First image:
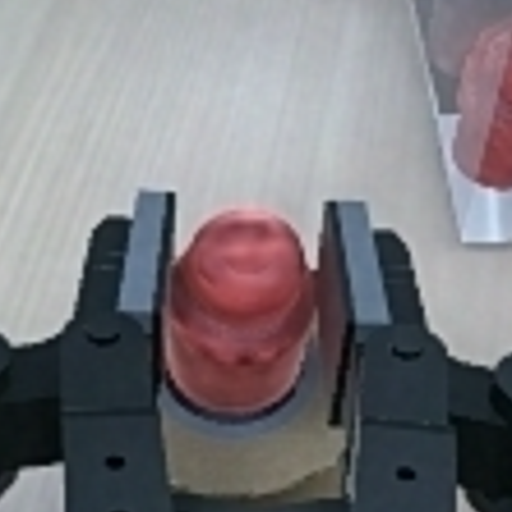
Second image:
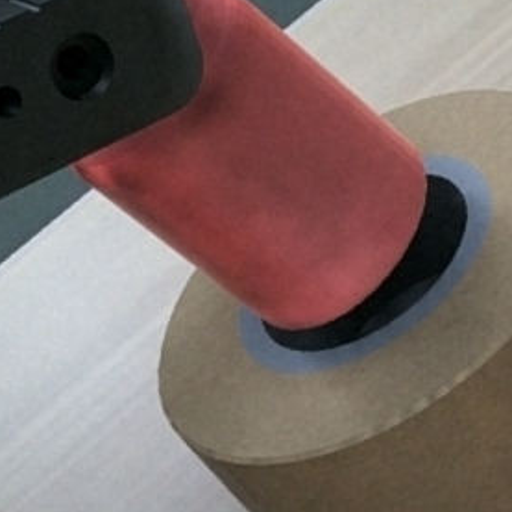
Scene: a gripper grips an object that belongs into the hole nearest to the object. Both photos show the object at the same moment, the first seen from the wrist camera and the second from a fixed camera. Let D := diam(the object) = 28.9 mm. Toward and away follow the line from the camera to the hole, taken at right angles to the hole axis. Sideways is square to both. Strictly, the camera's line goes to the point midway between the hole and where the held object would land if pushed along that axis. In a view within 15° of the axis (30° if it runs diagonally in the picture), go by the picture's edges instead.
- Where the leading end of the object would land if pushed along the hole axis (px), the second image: (361, 261)
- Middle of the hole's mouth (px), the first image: (232, 362)
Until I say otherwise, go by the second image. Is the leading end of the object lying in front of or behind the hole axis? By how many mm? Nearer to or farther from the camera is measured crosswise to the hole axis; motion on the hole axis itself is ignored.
In front, 0.4 mm
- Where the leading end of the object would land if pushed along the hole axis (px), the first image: (233, 364)
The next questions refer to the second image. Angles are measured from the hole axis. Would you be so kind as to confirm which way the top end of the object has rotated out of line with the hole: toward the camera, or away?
Toward
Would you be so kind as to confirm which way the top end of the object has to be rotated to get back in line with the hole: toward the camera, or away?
Away
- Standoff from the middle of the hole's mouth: 5.5 mm
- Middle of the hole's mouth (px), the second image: (361, 259)
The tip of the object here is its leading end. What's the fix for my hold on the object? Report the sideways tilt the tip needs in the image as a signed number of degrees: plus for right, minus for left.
-11°
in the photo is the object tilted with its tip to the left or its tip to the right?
right
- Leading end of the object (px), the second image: (339, 232)
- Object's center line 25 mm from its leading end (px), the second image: (203, 120)
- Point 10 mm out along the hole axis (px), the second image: (321, 205)
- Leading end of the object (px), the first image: (234, 351)
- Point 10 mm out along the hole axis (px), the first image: (233, 339)
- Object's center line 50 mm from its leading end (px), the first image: (246, 257)
